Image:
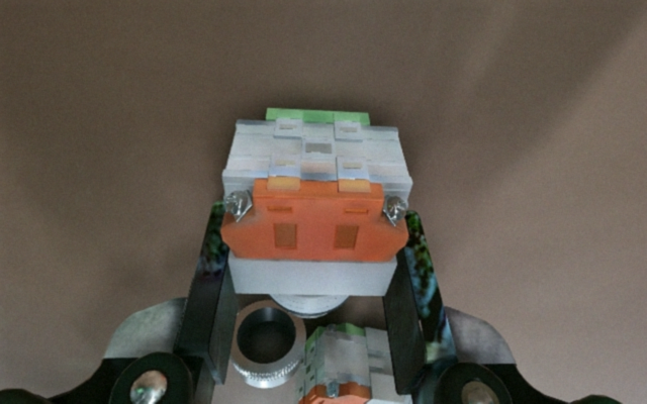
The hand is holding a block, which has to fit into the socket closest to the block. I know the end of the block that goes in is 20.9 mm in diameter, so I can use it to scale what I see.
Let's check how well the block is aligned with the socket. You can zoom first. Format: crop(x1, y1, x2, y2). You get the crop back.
crop(80, 40, 440, 400)
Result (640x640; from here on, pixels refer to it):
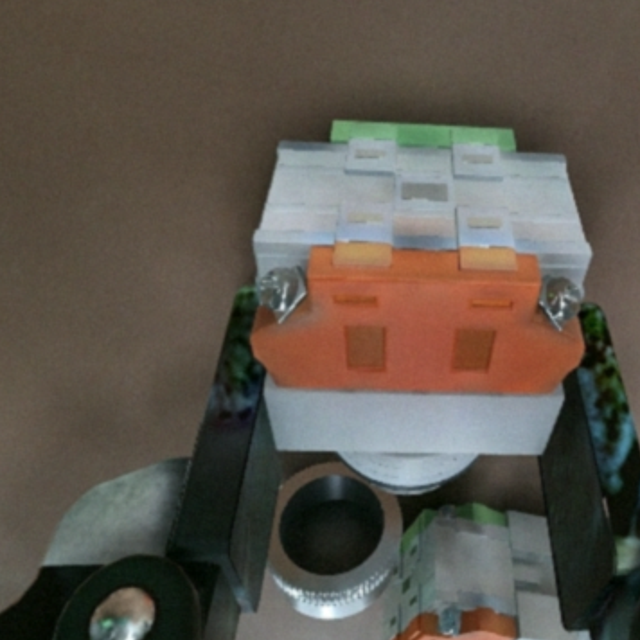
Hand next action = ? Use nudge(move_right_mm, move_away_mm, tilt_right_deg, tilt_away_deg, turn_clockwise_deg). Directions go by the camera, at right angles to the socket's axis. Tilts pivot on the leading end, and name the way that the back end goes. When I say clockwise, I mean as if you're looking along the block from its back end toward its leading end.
nudge(-14.2, -0.6, 0, 4, 0)
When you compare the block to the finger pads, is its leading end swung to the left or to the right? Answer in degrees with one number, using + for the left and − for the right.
0.1
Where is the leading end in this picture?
(406, 439)
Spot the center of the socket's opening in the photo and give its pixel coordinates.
(332, 522)
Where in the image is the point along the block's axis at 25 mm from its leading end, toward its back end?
(412, 353)
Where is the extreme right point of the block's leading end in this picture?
(465, 437)
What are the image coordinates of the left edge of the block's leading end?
(346, 442)
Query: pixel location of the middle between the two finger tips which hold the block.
(412, 328)
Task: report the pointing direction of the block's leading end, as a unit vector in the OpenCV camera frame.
[-0.07, 0.69, 0.72]
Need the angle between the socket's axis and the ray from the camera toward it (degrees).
26.7
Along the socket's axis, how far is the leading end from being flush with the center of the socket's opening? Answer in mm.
27.9 mm
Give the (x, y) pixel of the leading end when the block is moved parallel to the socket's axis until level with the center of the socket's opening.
(401, 515)
